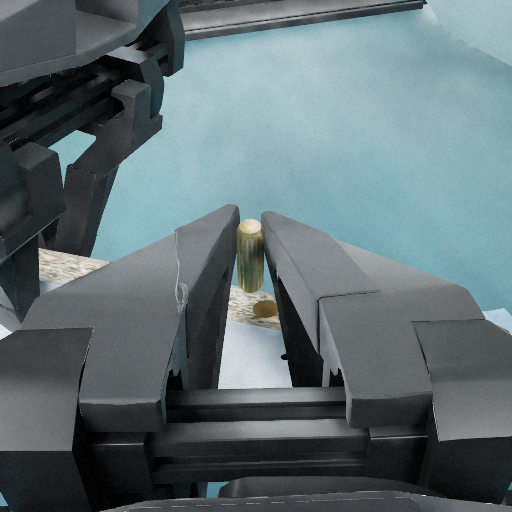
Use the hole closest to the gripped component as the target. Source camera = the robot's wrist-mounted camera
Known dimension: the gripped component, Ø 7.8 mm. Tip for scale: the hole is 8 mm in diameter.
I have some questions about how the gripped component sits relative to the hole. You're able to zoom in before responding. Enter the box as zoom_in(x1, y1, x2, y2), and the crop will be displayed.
zoom_in(150, 200, 320, 370)
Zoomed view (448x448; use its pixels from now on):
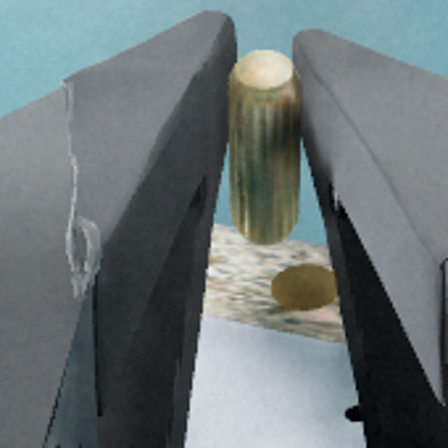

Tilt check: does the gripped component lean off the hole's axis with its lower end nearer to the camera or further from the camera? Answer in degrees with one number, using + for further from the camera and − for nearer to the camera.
10

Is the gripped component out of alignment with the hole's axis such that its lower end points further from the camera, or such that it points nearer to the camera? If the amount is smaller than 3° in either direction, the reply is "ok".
further

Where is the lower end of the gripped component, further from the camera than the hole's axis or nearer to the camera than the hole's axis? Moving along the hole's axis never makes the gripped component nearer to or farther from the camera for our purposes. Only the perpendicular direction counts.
further

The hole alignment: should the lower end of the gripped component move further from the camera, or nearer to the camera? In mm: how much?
nearer, 2.8 mm

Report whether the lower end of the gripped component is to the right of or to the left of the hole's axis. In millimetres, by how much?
left, 4.0 mm

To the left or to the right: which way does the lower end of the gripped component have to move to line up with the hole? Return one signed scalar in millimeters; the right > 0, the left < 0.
4.0

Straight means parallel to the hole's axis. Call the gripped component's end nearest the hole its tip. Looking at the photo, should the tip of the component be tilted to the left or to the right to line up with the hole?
To the right.

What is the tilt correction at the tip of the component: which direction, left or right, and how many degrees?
Right, 3°

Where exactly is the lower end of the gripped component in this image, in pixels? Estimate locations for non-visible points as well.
(265, 227)

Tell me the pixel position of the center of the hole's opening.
(305, 287)

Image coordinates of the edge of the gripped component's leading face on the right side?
(296, 226)

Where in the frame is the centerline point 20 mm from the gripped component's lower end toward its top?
(264, 100)

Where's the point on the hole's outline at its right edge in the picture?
(340, 284)

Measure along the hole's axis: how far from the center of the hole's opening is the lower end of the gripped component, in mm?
7.1 mm

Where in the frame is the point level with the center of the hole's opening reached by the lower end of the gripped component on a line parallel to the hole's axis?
(269, 274)

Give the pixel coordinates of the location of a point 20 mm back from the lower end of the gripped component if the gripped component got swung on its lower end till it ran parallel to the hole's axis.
(252, 81)
